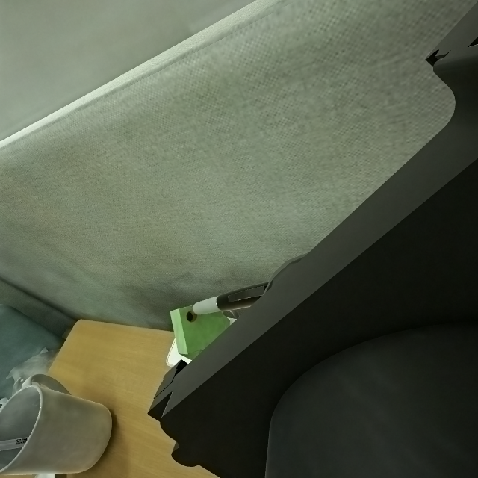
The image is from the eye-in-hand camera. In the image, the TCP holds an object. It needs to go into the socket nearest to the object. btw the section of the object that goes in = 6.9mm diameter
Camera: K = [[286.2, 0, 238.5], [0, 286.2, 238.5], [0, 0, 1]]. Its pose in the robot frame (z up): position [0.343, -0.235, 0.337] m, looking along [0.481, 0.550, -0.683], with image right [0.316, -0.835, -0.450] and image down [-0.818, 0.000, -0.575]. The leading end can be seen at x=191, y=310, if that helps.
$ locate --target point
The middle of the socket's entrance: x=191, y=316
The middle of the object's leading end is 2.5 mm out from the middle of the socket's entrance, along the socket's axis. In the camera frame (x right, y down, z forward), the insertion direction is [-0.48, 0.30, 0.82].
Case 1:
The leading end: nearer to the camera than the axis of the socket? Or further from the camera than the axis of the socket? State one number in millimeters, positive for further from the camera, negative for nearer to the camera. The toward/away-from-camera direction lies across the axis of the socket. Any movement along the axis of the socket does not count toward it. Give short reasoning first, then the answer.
Leading end at x=191, y=310, socket at x=191, y=316
Gap along the axis ≈ 2.5 mm
Pushed straight in, it lands at x=190, y=310
Its miss has a component of 0.5 px nearer to the camera
Scale that way ≈ 1.05 px/mm
Offset = 0.5 / 1.05 = 0.5 mm
So: -0.5
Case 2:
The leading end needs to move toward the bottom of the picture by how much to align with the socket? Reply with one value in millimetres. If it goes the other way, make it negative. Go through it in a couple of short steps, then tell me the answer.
Leading end at x=191, y=310, socket at x=191, y=316
Gap along the axis ≈ 2.5 mm
Pushed straight in, it lands at x=190, y=310
Its miss has a component of 5.9 px toward the top of the picture
Scale that way ≈ 1.12 px/mm
Offset = 5.9 / 1.12 = 5.3 mm
So: 5.3
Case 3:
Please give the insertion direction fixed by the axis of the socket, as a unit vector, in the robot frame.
[0.00, 0.86, -0.52]
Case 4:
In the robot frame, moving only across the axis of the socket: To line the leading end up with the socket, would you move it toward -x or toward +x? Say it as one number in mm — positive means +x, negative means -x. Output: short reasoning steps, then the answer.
Move toward the bottom of the picture ≈ 5.2 mm, along [-0.80, -0.31, -0.51]
Move further from the camera ≈ 0.5 mm, along [0.59, -0.42, -0.69]
x: 5.2 × -0.8 + 0.5 × 0.59 = -3.9 mm
So: -3.9
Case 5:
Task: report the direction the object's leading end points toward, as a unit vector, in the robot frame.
[0.01, 0.86, -0.52]
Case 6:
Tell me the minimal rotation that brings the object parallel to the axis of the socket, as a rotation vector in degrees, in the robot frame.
[0, 0, 1]
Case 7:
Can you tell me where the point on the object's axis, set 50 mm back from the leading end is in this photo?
x=213, y=304
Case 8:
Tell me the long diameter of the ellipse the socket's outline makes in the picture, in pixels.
11 px
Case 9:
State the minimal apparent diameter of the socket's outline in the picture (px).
10 px
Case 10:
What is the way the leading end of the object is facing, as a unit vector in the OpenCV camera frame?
[-0.48, 0.29, 0.83]
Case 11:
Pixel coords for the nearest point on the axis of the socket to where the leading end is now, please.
x=192, y=316
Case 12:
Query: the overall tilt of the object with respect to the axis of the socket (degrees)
1°
